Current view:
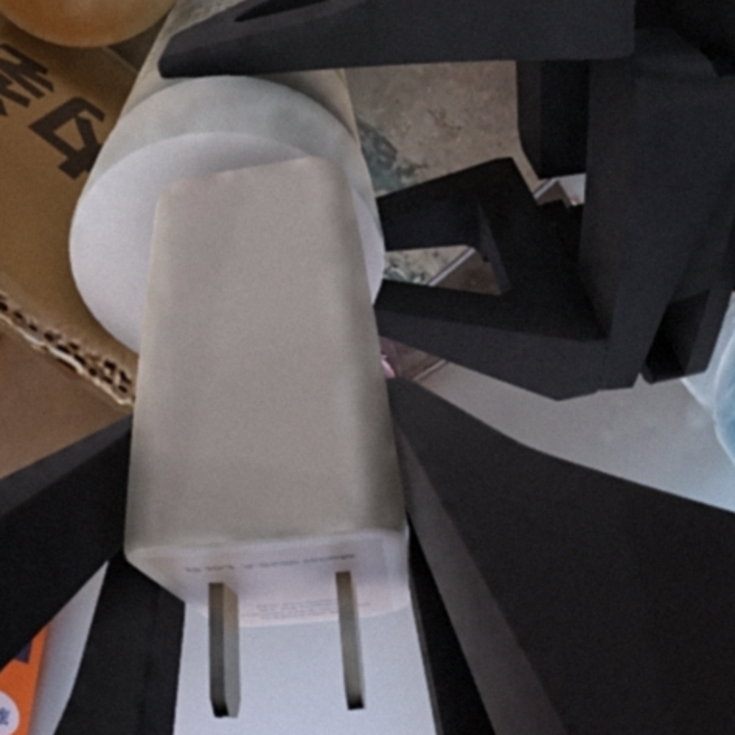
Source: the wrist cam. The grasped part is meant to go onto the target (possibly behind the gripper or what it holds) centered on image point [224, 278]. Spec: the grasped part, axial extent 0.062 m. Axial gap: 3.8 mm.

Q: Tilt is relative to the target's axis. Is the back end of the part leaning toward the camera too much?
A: No
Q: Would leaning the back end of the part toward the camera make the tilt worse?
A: No
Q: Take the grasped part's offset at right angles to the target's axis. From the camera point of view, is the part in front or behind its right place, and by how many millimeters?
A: In front, 7 mm
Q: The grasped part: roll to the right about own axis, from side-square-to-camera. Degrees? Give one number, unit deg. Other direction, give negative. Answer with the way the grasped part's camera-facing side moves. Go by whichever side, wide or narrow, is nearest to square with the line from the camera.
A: -9
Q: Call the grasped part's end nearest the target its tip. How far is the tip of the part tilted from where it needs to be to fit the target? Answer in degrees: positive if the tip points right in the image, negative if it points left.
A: -3°
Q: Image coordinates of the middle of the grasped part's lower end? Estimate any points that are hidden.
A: (273, 263)
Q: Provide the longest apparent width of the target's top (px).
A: 314 px
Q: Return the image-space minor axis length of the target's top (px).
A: 241 px
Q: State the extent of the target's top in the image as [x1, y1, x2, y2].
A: [68, 139, 381, 381]
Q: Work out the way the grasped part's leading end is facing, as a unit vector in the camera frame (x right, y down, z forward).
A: [-0.04, -0.71, 0.71]
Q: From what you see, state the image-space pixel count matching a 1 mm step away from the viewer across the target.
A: 4.8
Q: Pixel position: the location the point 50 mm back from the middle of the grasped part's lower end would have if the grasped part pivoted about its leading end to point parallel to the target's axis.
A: (269, 588)
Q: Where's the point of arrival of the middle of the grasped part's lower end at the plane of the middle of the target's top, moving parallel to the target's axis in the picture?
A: (273, 248)
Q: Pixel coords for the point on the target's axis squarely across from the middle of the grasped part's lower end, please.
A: (222, 294)
